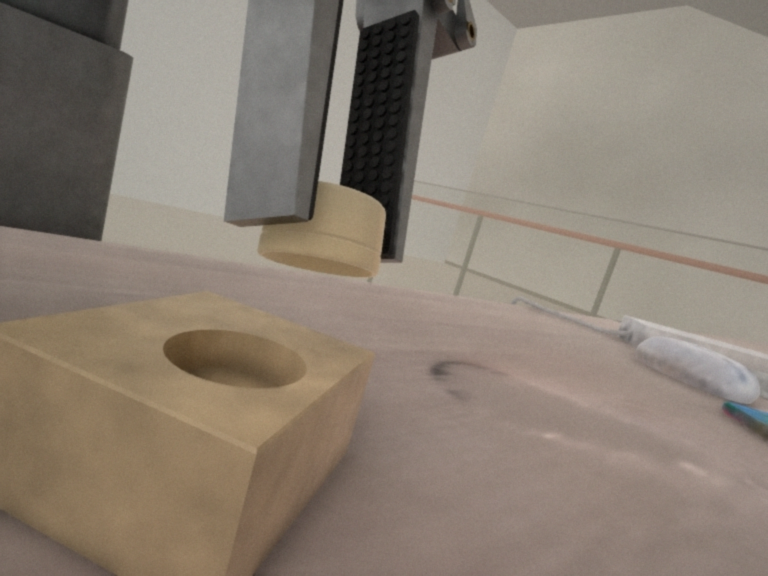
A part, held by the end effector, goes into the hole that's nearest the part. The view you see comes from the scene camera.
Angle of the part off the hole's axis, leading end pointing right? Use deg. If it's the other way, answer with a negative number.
+3

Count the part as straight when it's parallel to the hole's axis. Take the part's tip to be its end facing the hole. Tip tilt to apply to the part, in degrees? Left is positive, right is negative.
+3°

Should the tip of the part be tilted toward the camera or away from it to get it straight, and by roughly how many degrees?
Away from the camera, 17°

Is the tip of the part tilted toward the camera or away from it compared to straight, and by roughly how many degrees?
Toward the camera, 17°

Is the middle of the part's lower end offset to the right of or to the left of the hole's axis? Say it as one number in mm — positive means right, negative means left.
+12.7

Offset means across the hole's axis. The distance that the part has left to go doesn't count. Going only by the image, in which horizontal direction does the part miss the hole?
Rightward

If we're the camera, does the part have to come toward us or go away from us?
toward us

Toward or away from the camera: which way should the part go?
Toward the camera
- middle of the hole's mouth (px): [238, 355]
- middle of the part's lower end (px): [318, 265]
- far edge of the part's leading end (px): [314, 271]
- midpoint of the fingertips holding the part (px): [323, 234]
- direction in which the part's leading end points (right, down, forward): [-0.16, 0.98, -0.11]

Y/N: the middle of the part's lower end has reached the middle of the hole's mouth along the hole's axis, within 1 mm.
no
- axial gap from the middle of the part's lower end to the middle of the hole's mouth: 22.3 mm
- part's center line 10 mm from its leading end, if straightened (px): [328, 226]
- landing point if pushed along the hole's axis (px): [296, 348]
